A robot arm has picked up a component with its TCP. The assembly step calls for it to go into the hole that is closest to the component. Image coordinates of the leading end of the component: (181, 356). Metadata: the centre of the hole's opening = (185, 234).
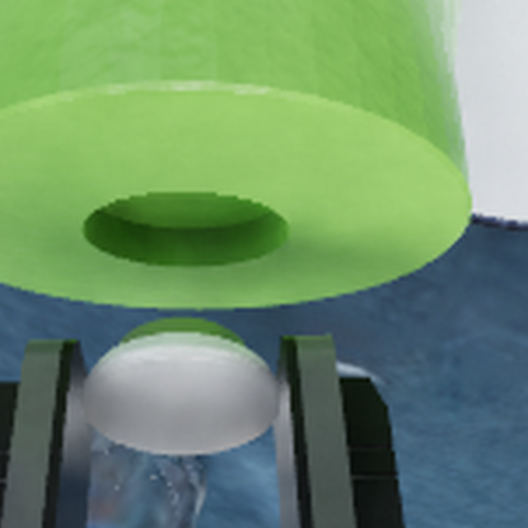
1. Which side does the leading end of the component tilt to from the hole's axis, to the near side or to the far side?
far side
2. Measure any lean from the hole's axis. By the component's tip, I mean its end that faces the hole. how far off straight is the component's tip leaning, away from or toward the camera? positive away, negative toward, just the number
+22°
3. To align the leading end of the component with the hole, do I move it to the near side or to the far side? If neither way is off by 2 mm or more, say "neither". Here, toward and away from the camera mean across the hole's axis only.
neither
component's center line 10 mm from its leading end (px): (181, 415)
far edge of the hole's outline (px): (185, 267)
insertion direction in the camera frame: [0.02, -0.99, 0.16]
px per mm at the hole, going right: 6.5
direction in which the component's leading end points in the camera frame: [0.01, -0.85, 0.52]
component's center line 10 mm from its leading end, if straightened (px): (180, 424)
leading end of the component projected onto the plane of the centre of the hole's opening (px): (183, 232)
